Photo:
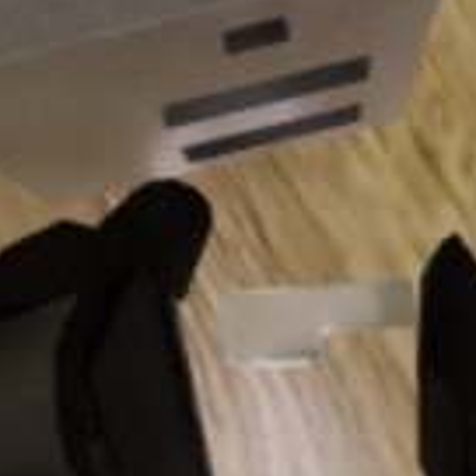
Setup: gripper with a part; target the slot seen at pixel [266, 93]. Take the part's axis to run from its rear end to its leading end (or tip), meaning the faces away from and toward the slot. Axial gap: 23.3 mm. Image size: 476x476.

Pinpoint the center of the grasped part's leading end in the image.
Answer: (313, 286)
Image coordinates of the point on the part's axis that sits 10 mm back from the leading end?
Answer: (320, 359)
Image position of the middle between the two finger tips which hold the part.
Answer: (315, 299)
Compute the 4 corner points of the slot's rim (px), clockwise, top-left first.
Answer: (155, 107), (372, 54), (367, 79), (168, 129)
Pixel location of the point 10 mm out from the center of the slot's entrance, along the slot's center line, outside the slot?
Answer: (285, 169)
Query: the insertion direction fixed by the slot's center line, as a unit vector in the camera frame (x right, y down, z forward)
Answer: [-0.24, -0.95, 0.18]
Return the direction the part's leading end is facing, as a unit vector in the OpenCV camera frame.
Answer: [-0.09, -1.00, 0.02]
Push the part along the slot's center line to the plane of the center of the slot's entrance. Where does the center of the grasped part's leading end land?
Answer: (273, 125)
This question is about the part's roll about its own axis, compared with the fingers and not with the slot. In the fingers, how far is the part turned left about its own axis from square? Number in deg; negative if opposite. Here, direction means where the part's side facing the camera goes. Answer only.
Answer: -1
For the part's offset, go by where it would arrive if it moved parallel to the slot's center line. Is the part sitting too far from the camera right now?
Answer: Yes
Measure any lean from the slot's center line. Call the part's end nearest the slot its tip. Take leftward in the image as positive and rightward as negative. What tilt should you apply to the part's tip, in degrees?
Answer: 9°
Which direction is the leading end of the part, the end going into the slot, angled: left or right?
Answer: right
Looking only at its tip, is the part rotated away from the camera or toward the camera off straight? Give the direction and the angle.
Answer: Toward the camera, 9°
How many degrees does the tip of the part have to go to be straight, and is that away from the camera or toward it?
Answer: 9°, away from the camera
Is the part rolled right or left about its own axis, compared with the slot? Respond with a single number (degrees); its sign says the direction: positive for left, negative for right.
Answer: 1
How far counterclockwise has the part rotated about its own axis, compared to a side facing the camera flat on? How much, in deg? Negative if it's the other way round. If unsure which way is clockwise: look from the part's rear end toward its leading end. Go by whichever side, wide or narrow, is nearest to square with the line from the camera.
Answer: 0
